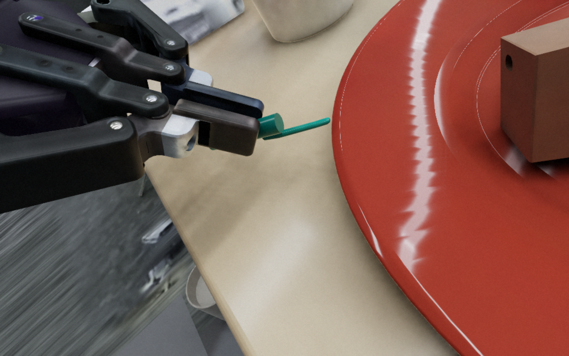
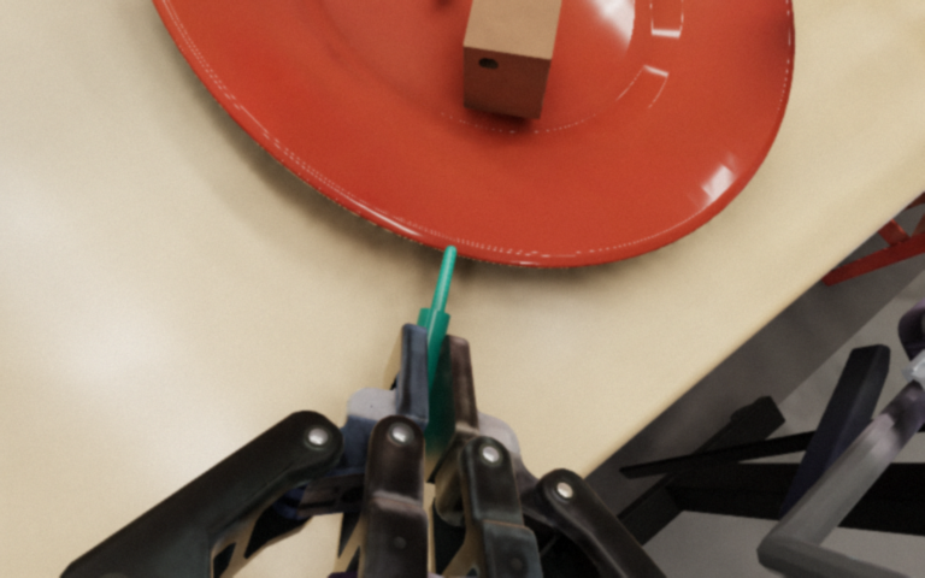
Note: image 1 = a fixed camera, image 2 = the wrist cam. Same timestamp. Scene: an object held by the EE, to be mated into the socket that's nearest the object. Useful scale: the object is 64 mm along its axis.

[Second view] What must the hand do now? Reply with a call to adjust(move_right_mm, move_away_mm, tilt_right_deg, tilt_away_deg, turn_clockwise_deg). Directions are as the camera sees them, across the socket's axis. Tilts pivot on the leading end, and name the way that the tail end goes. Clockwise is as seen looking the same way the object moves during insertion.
adjust(-0.5, -4.8, 1, -2, 0)
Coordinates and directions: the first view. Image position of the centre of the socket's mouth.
[508, 62]
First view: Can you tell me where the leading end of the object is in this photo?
[330, 120]
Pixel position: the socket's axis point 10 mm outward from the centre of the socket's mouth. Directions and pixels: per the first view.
[474, 71]
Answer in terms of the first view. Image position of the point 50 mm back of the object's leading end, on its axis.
[236, 145]
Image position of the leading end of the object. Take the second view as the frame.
[452, 246]
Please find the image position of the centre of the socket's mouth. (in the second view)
[488, 63]
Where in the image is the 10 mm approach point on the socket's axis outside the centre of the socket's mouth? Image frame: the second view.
[483, 88]
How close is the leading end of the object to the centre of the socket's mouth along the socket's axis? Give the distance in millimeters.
64.5 mm
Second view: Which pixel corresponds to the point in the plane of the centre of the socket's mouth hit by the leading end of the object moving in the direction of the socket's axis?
[488, 72]
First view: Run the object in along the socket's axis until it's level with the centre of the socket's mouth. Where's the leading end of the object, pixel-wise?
[508, 76]
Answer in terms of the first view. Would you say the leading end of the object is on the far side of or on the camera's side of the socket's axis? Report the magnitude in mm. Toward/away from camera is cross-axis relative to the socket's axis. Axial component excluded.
Far side, 1.6 mm
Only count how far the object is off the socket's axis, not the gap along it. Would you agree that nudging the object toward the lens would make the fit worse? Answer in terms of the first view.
No
